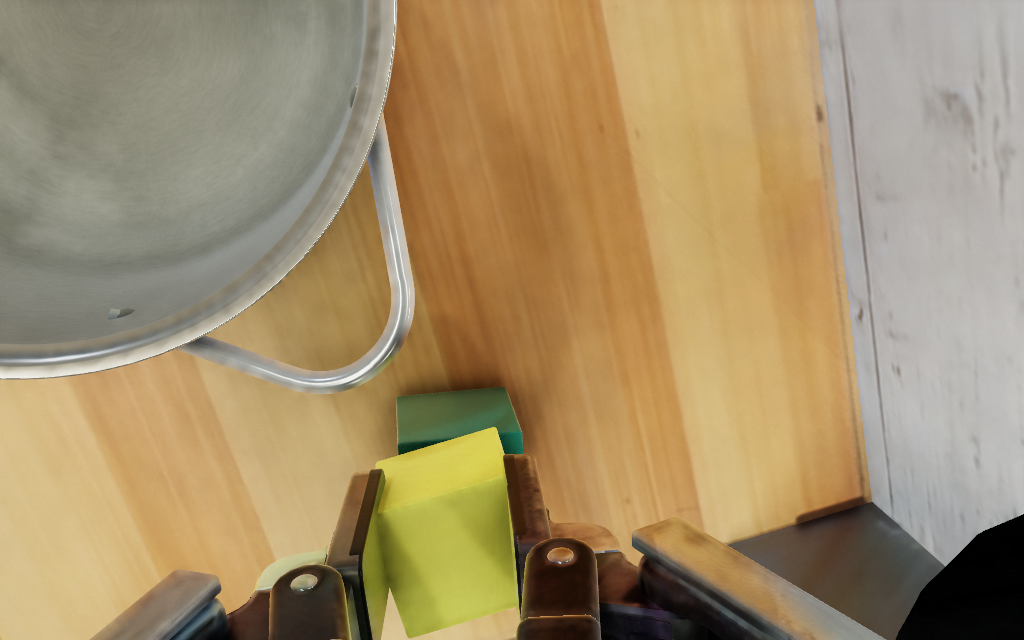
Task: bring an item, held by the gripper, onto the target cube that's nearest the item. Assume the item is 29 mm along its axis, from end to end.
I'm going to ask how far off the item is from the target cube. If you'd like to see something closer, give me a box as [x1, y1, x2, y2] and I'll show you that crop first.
[300, 360, 580, 640]
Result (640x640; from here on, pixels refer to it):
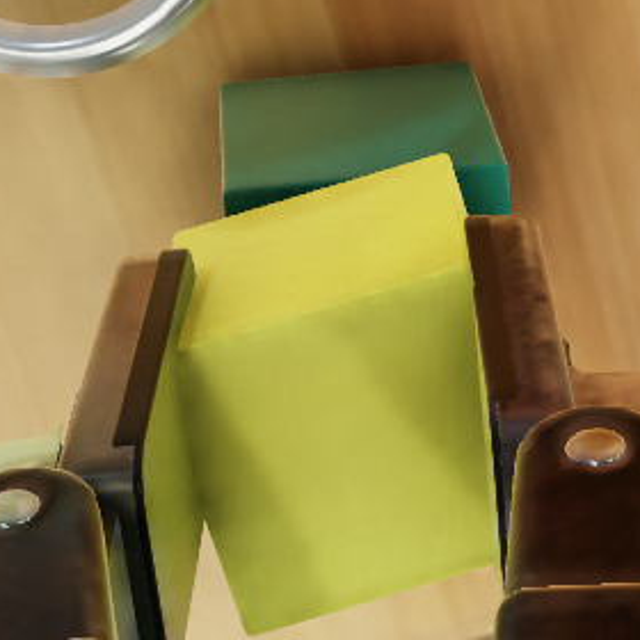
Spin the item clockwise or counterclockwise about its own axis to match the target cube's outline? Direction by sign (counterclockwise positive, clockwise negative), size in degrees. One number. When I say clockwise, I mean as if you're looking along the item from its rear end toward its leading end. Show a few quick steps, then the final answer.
Across its leading end, its midline runs from (215, 357) to (486, 275)
Matched to the target cube, that would run from (209, 327) to (491, 305)
So it's rolled about 13° counterclockwise
Answer: -13
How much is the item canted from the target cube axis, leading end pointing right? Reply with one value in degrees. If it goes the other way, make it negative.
3
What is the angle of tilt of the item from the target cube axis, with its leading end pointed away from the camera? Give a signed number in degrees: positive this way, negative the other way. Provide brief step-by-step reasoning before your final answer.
If it were straight, the item would be seen about 30° from end-on
It's seen about 24° from end-on
Its rear end leans 30 - 24 = 6° toward the camera, so its leading end points away from the camera
Answer: 6
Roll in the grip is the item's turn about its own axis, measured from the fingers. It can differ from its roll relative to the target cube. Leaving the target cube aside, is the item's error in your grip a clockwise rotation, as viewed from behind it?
No
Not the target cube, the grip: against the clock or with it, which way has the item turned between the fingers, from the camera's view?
against
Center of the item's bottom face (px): (351, 316)
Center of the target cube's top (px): (375, 305)
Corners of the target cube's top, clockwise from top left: (221, 191), (510, 163), (519, 412), (243, 444)
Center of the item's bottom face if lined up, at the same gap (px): (377, 319)
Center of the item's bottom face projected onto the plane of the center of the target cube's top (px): (349, 303)
